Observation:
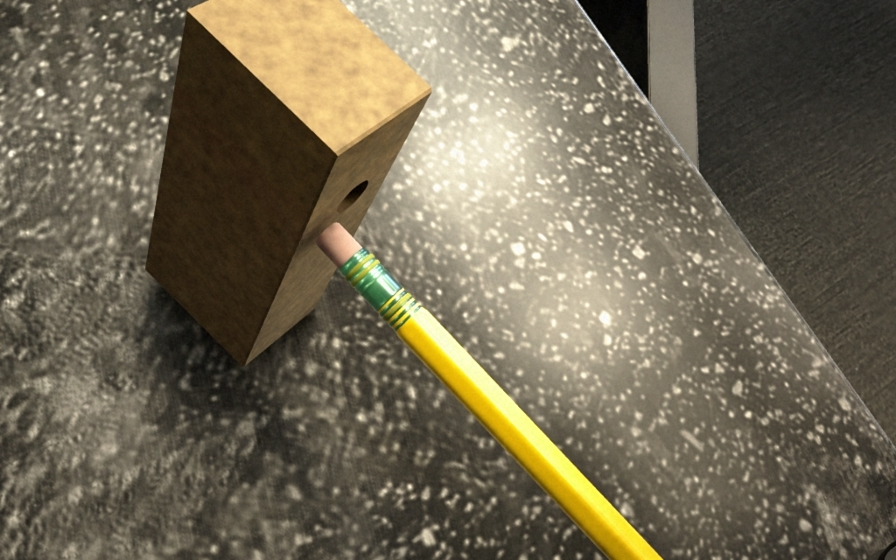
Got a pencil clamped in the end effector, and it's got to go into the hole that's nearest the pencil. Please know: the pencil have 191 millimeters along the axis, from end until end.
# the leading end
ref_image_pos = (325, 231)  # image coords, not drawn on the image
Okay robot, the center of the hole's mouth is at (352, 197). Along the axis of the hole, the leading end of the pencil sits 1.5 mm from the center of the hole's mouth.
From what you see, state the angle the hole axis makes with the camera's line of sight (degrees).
77
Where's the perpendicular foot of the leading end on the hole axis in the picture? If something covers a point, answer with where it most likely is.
(357, 202)
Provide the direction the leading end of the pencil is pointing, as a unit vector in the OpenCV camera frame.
[-0.69, -0.73, 0.01]
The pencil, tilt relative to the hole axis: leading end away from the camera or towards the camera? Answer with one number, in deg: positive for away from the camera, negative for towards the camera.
-4
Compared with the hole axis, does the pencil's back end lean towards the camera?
no
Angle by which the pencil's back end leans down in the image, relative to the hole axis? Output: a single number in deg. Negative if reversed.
2
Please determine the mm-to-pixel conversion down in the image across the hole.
5.0
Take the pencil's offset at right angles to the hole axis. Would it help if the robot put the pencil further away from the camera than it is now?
Yes
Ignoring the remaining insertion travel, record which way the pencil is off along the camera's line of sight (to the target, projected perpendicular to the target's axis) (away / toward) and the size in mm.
Toward, 2.3 mm
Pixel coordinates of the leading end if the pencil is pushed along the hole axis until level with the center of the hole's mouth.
(320, 226)
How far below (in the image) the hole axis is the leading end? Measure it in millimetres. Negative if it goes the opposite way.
8.6
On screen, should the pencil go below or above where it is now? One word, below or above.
above
